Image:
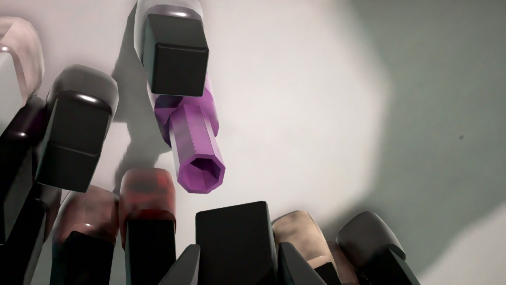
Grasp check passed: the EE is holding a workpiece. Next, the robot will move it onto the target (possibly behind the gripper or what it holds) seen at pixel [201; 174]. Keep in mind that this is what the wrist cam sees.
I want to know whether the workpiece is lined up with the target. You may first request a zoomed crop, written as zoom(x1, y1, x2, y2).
zoom(130, 65, 350, 285)
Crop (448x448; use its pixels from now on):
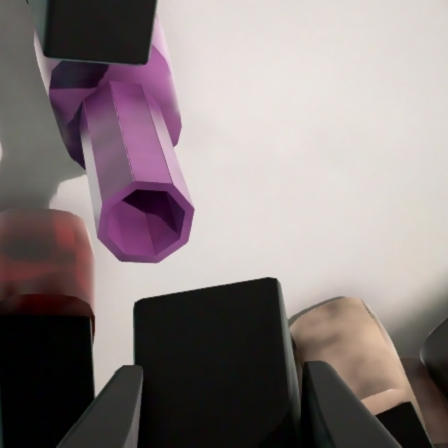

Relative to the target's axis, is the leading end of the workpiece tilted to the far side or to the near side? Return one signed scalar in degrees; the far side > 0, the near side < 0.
2.9

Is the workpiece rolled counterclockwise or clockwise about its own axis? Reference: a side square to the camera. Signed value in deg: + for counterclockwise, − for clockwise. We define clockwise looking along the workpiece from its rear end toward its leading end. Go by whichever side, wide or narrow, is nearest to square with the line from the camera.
7.1

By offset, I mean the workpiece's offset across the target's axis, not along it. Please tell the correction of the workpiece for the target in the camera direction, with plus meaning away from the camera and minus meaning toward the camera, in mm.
-7.7 mm

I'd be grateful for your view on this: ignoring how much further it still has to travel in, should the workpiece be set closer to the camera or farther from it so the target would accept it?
closer
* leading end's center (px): (217, 346)
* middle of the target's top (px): (145, 223)
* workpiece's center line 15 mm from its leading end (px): (222, 425)
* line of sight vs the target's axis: 32.7°
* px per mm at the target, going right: 6.7
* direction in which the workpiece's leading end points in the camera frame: [-0.07, -0.46, 0.89]
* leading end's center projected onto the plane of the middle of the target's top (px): (189, 254)
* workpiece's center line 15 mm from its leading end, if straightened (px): (242, 425)
